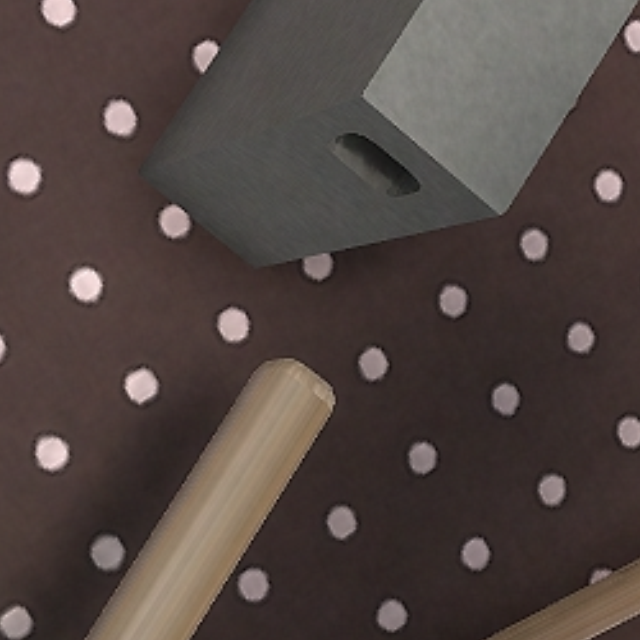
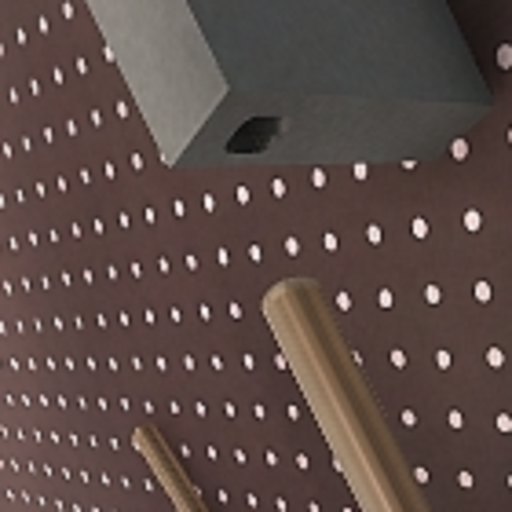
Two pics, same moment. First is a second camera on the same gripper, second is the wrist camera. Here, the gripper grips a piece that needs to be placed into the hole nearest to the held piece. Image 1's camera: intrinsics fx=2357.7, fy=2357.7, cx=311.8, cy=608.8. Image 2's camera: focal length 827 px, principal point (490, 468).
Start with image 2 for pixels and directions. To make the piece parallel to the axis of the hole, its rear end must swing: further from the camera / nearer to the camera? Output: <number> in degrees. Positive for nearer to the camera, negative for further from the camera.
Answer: -0.3
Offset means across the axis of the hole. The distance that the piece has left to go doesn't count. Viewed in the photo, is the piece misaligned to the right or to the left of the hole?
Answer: Left
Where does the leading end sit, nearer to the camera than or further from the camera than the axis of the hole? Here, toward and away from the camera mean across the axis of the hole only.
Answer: Nearer
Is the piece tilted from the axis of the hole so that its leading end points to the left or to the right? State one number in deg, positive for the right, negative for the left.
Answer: -0.2
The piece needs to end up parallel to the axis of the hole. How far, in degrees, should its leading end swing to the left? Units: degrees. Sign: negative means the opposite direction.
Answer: -0.2
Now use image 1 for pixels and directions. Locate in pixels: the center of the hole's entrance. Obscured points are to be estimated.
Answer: (373, 165)
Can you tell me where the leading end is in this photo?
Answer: (304, 372)
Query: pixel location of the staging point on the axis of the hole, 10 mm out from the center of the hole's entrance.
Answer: (315, 255)
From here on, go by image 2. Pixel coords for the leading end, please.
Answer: (285, 285)
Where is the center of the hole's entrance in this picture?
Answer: (258, 135)
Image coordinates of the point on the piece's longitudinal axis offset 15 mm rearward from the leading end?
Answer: (339, 394)
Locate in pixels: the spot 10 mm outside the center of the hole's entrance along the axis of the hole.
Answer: (292, 202)
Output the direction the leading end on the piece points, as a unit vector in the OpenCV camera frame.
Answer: [-0.44, -0.90, 0.00]
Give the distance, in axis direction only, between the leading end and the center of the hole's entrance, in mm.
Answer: 22
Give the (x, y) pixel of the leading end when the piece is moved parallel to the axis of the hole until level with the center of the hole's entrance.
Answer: (206, 125)
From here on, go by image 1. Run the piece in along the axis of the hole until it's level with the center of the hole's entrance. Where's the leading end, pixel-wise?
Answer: (437, 165)
